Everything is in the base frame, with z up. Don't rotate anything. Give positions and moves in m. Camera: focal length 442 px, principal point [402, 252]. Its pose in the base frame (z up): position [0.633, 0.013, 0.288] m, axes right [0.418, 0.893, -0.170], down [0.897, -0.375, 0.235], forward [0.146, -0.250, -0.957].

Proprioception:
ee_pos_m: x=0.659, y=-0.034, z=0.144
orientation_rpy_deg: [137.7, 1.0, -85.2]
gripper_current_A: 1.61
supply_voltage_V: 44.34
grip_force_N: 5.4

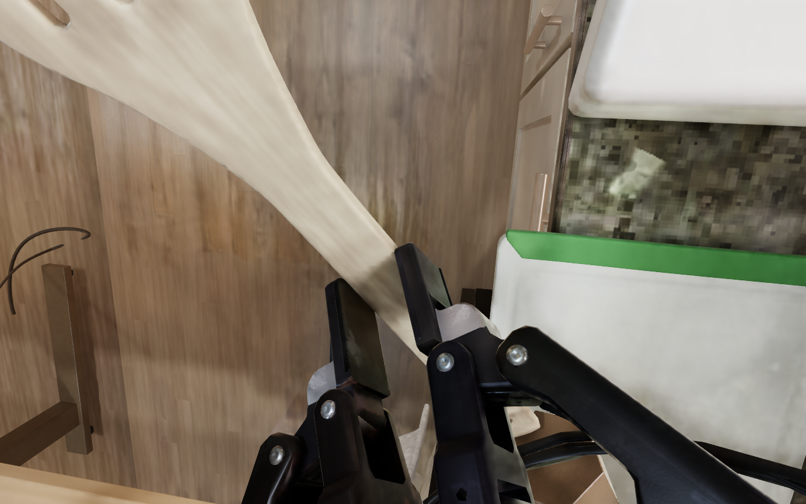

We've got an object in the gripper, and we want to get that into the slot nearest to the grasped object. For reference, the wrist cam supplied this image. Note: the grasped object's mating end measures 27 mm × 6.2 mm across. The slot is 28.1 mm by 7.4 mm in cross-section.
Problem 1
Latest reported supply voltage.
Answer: 44.34 V
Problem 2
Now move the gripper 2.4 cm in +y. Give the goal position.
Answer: x=0.659, y=-0.010, z=0.144
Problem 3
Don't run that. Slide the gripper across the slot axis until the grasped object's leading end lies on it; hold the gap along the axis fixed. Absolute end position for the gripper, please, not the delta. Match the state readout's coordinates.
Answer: x=0.667, y=-0.022, z=0.158
